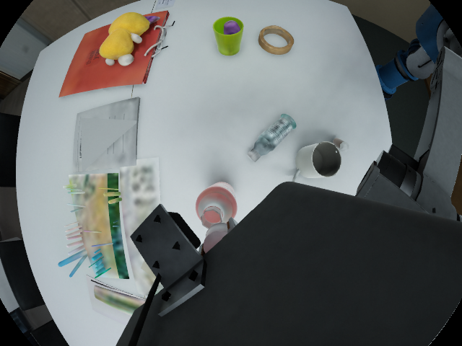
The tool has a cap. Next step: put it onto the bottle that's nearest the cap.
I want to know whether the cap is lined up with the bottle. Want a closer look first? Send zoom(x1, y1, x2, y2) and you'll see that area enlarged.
zoom(160, 180, 260, 280)
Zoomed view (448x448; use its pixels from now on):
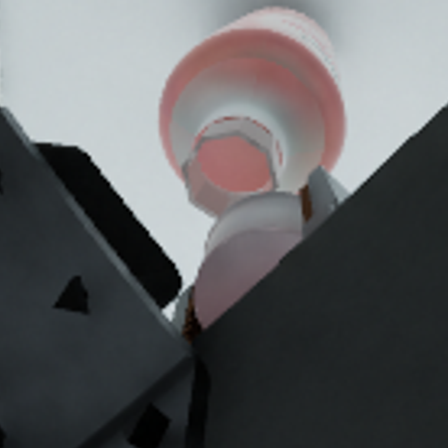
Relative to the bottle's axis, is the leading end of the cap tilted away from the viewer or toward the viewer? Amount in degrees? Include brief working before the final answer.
If it were straight, the cap would be seen about 20° from end-on
It's seen about 20° from end-on
Its rear end leans 20 - 20 = 0°
Answer: 0 degrees
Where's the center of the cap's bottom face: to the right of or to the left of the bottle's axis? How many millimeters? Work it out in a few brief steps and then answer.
Leading end at [277, 262], bottle at [229, 177]
Gap along the axis ≈ 30.9 mm
Pushed straight on, it lands at [282, 220]
Its miss has a component of 62.8 px to the right
Scale that way ≈ 4.05 px/mm
Offset = 62.8 / 4.05 = 15.5 mm
Answer: right, 15.5 mm
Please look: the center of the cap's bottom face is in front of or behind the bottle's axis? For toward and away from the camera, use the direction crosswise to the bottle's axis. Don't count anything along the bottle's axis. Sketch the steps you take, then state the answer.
Leading end at [277, 262], bottle at [229, 177]
Gap along the axis ≈ 30.9 mm
Pushed straight on, it lands at [282, 220]
Its miss has a component of 27.5 px away from the viewer
Scale that way ≈ 3.84 px/mm
Offset = 27.5 / 3.84 = 7.2 mm
Answer: behind
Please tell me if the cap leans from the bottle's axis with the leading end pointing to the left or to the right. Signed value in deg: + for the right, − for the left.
0
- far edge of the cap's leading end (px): [259, 326]
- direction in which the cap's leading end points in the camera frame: [0.00, 0.02, 1.00]
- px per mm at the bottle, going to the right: 4.1
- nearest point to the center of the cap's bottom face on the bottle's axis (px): [214, 212]
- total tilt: 1 degree
